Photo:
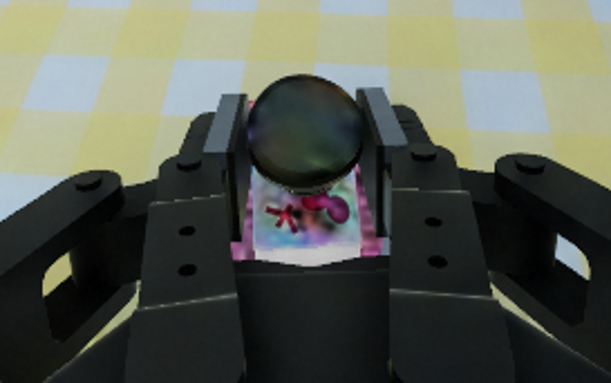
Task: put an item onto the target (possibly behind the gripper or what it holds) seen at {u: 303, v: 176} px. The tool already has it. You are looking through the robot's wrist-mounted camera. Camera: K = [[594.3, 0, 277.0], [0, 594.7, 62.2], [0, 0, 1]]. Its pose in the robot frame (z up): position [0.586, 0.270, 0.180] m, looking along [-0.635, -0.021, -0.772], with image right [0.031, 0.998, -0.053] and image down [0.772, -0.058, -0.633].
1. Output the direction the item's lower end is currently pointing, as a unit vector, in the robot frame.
[-0.19, 0.00, -0.98]

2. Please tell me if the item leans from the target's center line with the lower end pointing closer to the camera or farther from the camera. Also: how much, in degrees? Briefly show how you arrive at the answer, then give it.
If it were straight, the item would be seen about 30° from end-on
It's seen about 19° from end-on
Its upper end leans 30 - 19 = 11° closer to the camera, so its lower end points farther from the camera
Answer: Farther, 11 degrees

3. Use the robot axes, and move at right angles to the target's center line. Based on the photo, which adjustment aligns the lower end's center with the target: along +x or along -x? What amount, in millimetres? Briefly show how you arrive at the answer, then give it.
Move right ≈ -0.2 mm, along [0.02, 1.00, 0.00]
Move farther from the camera ≈ -1.9 mm, along [-1.00, 0.02, 0.00]
x: -0.2 × 0.02 + -1.9 × -1.0 = 1.9 mm
Answer: +x, 1.9 mm

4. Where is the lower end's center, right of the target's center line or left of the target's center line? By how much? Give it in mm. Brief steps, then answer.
Lower end at (303, 161), target at (303, 176)
Gap along the axis ≈ 5.4 mm
Pushed straight on, it lands at (303, 171)
Its miss has a component of 0.7 px right
Scale that way ≈ 3.4 px/mm
Offset = 0.7 / 3.4 = 0.2 mm
Answer: Right, 0.2 mm

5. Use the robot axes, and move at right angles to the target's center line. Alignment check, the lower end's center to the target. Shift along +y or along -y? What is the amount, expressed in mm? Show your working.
Move right ≈ -0.2 mm, along [0.02, 1.00, 0.00]
Move farther from the camera ≈ -1.9 mm, along [-1.00, 0.02, 0.00]
y: -0.2 × 1.0 + -1.9 × 0.02 = -0.2 mm
Answer: -y, 0.2 mm

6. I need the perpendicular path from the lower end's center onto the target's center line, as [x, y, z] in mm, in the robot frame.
[1.9, -0.2, 0.0]
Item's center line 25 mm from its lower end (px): (302, 128)
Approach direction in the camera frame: [0.05, 0.63, 0.77]
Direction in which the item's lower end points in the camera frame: [0.05, 0.48, 0.88]
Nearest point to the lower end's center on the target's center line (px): (303, 167)
